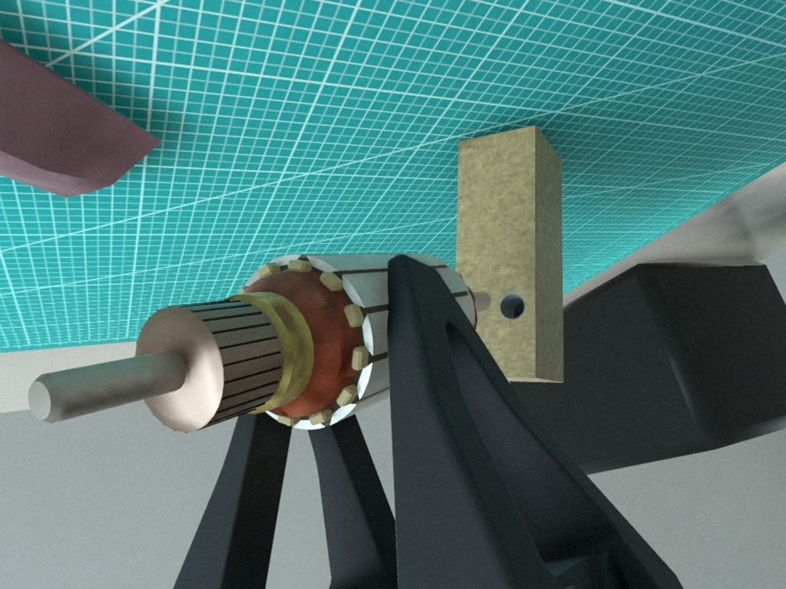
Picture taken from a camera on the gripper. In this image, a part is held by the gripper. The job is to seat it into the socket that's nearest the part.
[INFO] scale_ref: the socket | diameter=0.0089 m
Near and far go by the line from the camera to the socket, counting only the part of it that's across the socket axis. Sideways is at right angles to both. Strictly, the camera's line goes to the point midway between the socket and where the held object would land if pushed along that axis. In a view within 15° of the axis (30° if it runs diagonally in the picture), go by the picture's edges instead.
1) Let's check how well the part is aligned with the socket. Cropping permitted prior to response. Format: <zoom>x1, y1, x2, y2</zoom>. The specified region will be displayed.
<zoom>440, 260, 550, 370</zoom>
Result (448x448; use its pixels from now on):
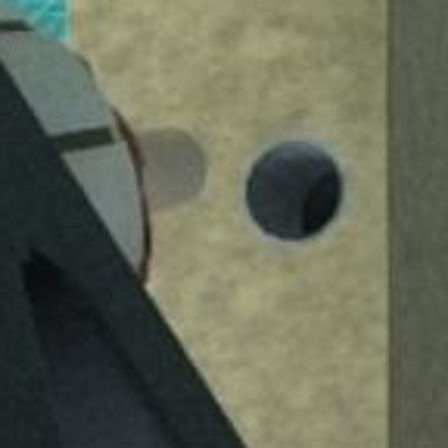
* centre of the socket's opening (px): (293, 190)
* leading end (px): (172, 166)
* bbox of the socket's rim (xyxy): [245, 140, 341, 240]
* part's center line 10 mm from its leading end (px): (127, 177)
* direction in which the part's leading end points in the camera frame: [0.48, -0.07, 0.88]
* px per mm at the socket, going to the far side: 10.7
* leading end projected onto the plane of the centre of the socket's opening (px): (270, 209)
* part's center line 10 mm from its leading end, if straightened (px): (122, 145)
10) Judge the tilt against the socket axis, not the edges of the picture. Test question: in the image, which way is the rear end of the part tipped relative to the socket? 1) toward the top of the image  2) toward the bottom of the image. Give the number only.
2
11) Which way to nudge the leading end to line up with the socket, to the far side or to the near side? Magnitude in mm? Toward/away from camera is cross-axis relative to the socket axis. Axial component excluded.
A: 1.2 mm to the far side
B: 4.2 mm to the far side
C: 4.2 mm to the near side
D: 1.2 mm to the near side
D
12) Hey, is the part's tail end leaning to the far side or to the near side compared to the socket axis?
near side
